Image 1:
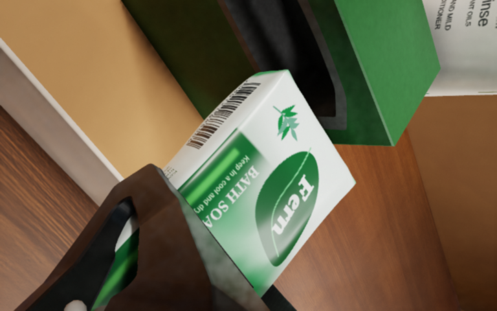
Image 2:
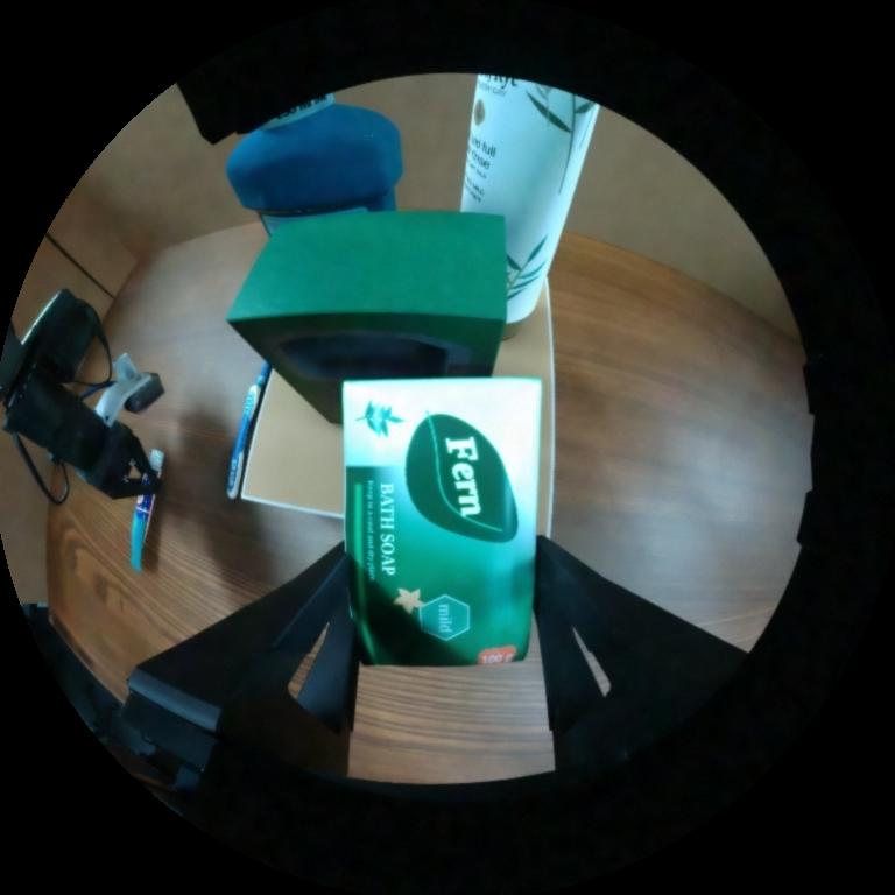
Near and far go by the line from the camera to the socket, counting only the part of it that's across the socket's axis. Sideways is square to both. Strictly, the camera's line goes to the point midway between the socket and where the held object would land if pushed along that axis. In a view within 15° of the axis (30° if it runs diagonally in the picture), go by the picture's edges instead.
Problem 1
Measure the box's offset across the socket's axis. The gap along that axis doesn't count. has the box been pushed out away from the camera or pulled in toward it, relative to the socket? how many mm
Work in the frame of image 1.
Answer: pushed out away from the camera, 11.9 mm

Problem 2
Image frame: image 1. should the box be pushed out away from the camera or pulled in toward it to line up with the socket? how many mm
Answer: pulled in toward the camera, 11.9 mm

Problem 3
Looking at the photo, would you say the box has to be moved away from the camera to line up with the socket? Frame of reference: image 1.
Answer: No

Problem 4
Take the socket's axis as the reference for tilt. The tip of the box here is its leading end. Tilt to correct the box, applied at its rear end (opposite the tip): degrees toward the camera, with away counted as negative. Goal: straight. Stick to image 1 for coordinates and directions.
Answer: 14°

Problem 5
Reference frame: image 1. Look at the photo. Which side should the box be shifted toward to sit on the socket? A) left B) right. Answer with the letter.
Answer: A
